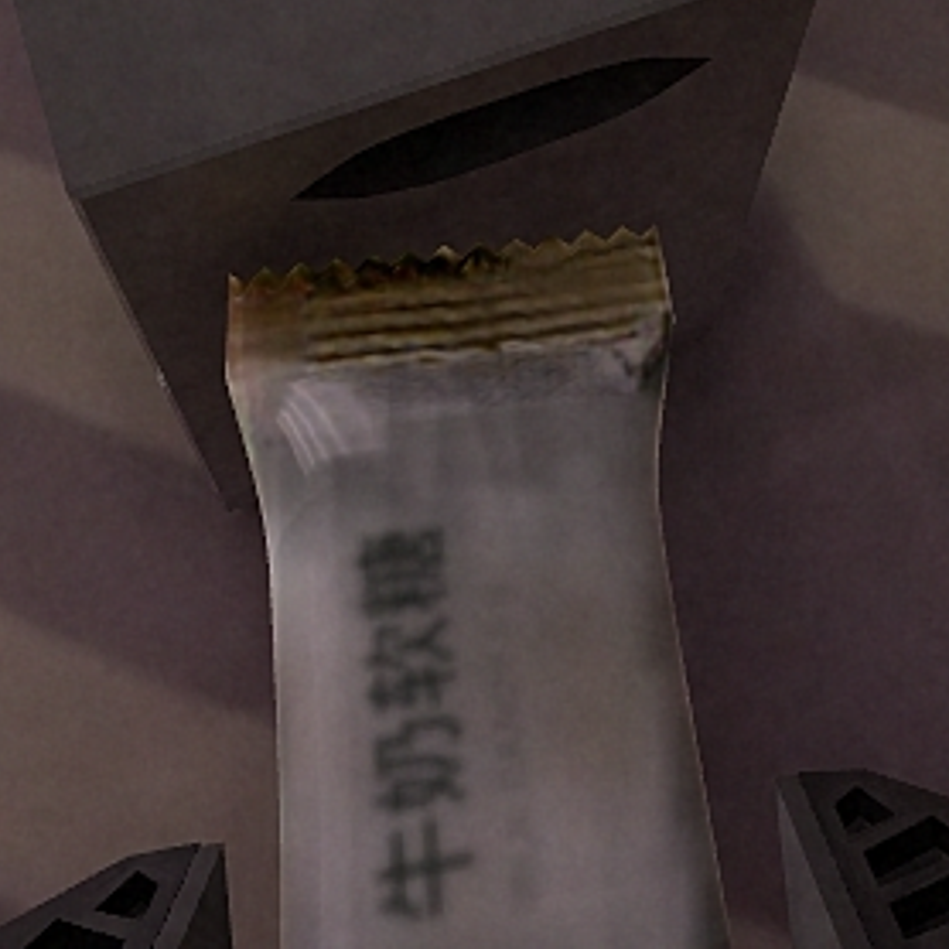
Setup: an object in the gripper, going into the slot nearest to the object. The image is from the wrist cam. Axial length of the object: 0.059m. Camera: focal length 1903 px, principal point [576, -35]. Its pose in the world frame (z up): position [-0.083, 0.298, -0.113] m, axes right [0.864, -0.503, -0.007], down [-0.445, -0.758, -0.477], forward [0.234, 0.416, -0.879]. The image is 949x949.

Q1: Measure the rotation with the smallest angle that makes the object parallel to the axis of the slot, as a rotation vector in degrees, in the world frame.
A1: [7, -1, 14]
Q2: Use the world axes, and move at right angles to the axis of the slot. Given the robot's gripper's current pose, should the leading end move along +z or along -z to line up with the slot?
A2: +z
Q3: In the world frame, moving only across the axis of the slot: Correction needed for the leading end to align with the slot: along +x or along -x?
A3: +x
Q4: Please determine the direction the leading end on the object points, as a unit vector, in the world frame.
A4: [0.38, 0.91, -0.13]
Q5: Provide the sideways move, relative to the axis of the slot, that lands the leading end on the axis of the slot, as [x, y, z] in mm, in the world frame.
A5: [5.5, -0.9, 3.8]
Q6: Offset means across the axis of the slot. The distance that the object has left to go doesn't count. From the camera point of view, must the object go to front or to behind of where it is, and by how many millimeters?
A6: To front, 3.3 mm
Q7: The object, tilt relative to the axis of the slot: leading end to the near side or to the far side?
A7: far side
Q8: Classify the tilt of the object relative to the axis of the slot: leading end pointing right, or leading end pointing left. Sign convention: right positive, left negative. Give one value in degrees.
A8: 13
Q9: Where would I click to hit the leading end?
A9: [444, 247]
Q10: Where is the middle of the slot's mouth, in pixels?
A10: [506, 129]
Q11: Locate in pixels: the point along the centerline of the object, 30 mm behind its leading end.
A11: [496, 788]
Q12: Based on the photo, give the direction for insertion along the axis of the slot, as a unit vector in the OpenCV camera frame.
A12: [-0.36, -0.82, 0.45]
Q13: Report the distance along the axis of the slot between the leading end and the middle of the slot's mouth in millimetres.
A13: 4.1 mm
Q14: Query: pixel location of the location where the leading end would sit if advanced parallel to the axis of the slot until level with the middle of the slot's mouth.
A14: [421, 185]
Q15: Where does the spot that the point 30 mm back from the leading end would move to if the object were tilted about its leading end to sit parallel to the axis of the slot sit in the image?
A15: [637, 763]
